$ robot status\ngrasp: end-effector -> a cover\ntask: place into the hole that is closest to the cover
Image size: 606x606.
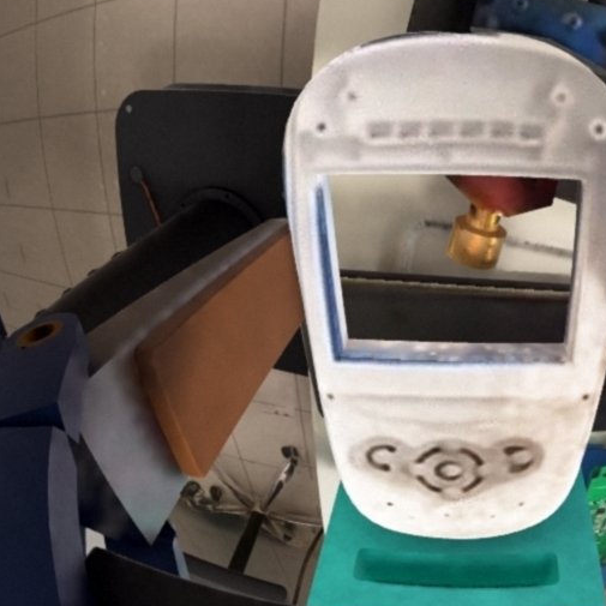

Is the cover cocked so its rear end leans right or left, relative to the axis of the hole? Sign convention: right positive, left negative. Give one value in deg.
1
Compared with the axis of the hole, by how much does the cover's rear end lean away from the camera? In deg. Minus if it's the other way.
7
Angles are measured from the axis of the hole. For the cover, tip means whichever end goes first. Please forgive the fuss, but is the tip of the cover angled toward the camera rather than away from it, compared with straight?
Yes
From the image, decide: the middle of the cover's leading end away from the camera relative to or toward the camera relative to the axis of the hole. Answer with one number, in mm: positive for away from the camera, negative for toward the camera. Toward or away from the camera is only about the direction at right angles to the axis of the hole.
7.4
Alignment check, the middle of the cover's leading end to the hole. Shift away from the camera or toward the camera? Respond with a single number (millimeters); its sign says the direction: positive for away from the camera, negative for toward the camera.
-7.4
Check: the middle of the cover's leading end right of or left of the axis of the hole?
right
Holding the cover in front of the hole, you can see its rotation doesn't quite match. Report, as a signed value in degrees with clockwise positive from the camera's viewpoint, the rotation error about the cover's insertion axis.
-2 degrees
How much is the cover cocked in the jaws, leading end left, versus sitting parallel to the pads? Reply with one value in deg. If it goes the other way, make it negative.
0
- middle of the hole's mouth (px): (456, 570)
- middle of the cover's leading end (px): (458, 528)
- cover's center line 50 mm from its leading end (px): (460, 404)
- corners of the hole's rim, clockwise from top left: (358, 547), (556, 551), (560, 584), (351, 579)
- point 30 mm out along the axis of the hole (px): (456, 528)
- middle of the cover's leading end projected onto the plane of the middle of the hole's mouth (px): (458, 551)
